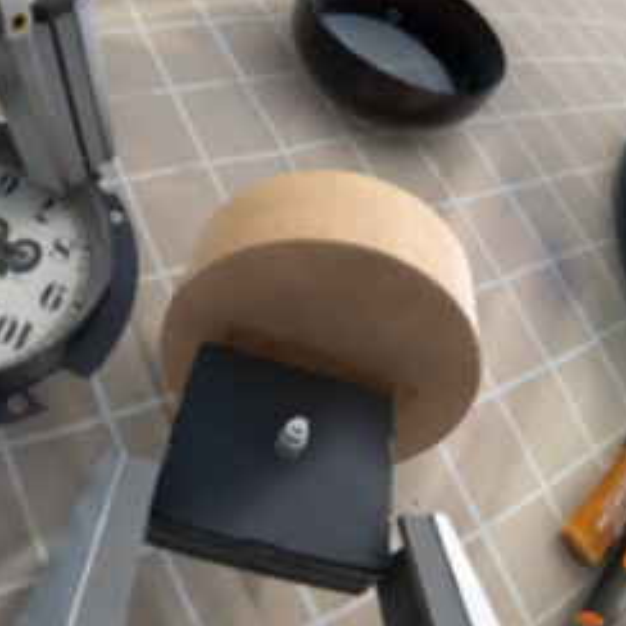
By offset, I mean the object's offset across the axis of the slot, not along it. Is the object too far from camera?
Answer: No
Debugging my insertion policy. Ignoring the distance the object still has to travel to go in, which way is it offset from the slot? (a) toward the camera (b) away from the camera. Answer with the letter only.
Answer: a
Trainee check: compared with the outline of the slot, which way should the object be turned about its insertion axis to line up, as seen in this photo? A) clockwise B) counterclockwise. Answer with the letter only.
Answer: A
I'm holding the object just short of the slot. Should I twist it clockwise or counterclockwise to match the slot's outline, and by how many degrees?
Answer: Clockwise, 4 degrees.
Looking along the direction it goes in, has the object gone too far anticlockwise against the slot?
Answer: Yes
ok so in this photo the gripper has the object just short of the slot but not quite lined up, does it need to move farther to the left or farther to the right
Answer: farther to the right
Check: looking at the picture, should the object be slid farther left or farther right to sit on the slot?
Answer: Farther right
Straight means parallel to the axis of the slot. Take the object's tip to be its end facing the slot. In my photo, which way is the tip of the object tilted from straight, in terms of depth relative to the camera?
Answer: Toward the camera
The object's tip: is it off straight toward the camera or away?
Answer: Toward, by 2°.
